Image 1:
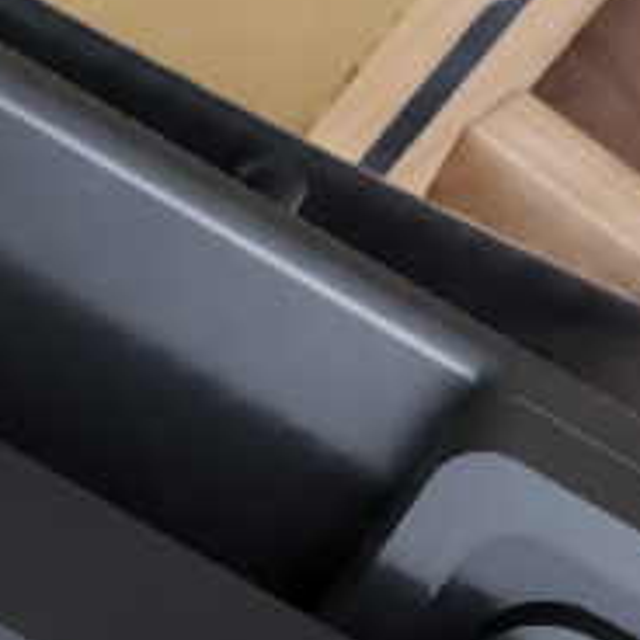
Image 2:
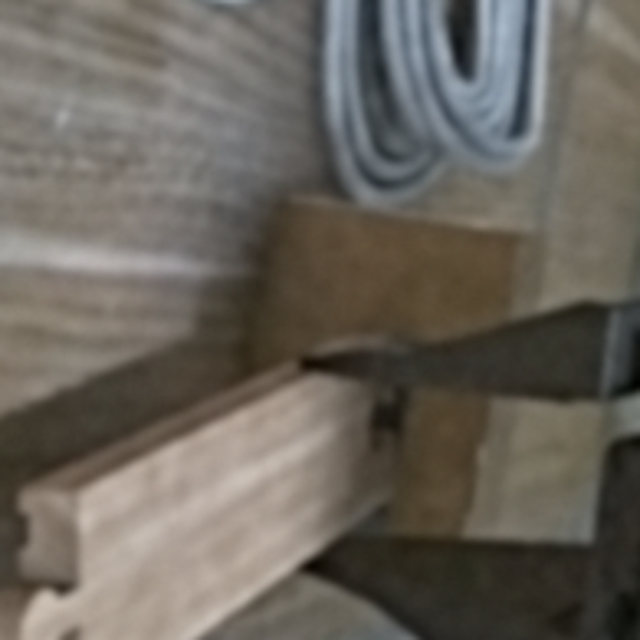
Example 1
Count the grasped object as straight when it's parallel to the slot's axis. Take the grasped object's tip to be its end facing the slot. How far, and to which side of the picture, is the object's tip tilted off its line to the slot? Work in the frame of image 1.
7° to the left
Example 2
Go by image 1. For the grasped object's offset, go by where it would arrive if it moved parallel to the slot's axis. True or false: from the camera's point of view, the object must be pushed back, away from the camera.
False
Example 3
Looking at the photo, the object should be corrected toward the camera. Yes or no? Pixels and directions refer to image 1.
Yes
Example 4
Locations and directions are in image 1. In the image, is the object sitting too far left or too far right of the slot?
Left
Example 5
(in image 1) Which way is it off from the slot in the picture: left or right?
Left
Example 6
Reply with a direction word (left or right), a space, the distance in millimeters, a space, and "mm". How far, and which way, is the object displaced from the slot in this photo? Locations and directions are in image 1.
left 6.1 mm
